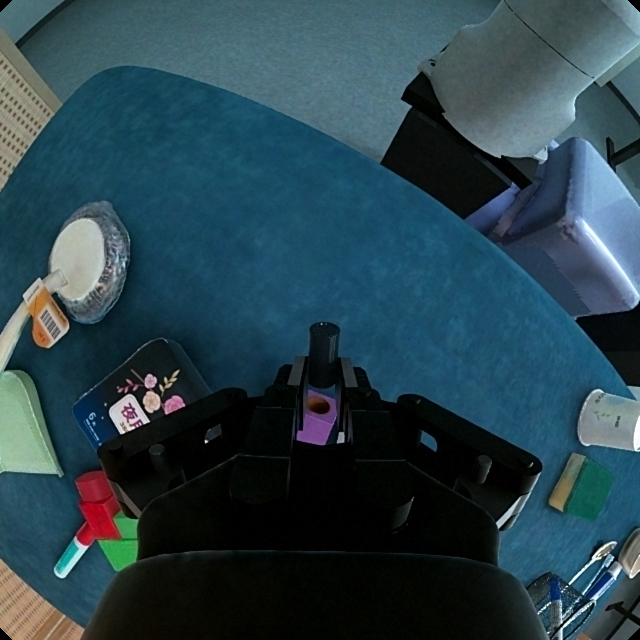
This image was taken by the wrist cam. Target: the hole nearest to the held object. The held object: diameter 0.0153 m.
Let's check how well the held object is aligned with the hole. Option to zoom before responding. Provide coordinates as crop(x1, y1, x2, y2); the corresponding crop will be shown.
crop(200, 280, 390, 470)
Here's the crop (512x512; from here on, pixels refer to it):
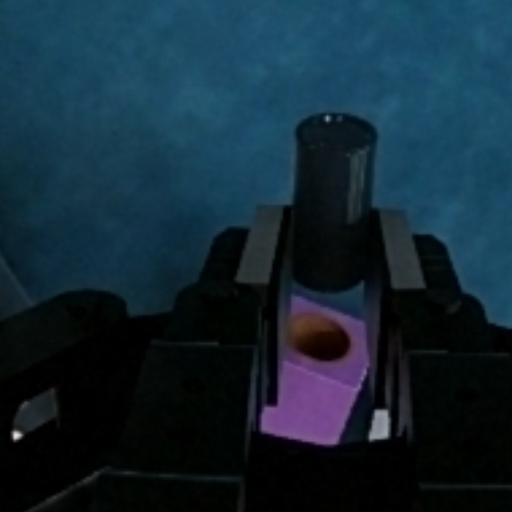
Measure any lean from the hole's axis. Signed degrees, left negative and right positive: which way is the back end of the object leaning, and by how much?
-11°
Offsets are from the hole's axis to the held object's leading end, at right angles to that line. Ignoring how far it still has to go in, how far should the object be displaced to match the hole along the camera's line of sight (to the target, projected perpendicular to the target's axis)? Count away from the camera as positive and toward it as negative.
+21.5 mm
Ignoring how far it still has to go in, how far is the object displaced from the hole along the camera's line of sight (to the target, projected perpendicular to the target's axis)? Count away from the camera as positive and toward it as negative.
-21.5 mm
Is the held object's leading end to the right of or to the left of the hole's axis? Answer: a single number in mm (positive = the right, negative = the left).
-3.0
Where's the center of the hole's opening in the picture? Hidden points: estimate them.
[319, 337]
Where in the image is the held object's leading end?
[327, 269]
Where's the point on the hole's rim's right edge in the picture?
[350, 347]
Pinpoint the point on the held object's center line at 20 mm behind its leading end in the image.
[333, 184]
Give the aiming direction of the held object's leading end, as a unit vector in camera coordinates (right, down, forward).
[-0.05, 0.89, 0.45]
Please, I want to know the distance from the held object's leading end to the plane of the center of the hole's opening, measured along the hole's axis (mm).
36.1
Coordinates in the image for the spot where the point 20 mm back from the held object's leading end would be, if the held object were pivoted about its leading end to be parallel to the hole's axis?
[354, 186]
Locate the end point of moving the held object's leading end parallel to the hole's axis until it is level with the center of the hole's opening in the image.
[287, 392]
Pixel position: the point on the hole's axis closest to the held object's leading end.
[358, 219]
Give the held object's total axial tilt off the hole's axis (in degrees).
11
